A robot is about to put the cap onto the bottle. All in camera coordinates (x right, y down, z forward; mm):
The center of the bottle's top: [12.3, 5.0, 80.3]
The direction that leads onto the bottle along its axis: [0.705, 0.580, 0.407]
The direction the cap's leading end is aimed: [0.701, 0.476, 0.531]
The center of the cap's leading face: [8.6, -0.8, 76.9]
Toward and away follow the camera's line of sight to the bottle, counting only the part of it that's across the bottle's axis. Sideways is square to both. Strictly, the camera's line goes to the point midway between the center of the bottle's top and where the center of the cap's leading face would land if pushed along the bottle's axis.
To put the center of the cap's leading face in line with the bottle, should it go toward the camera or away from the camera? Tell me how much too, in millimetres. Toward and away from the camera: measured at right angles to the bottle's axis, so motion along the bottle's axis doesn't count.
Away, 0.2 mm

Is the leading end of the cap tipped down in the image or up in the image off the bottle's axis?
Up

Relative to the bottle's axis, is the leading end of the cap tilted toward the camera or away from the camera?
Away

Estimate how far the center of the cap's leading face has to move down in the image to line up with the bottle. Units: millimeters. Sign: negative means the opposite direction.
2.1
